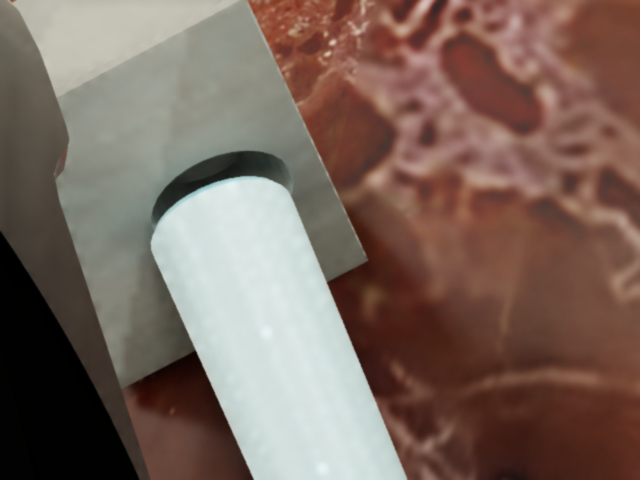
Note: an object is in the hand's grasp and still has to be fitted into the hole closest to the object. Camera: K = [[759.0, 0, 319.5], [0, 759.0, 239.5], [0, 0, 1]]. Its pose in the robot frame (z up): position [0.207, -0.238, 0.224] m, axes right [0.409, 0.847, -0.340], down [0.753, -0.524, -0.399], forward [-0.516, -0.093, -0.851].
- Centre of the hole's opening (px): (224, 204)
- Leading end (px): (217, 213)
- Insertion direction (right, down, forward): [-0.39, -0.77, 0.51]
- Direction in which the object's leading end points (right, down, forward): [-0.40, -0.81, 0.42]
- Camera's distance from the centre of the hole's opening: 14.8 cm
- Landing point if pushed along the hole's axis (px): (212, 200)
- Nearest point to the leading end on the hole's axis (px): (229, 216)

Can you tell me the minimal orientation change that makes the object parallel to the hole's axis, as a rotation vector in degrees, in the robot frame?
[0, -6, 1]

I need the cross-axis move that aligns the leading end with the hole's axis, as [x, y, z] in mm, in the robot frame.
[0.0, 1.2, -2.9]

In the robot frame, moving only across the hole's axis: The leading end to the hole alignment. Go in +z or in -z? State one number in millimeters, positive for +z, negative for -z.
-3

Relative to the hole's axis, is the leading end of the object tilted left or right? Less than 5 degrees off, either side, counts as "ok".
ok

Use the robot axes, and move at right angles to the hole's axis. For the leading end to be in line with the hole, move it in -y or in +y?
+y

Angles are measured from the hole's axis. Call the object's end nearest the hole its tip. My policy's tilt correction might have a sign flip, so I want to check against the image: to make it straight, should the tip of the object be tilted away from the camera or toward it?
The tip should be tilted away from the camera.

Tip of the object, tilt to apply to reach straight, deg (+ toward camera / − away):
-6.0°

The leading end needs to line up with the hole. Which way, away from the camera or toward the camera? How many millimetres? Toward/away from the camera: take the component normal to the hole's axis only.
Away, 3 mm

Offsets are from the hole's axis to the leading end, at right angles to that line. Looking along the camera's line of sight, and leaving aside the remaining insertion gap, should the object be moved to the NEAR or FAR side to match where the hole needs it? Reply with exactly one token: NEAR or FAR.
FAR
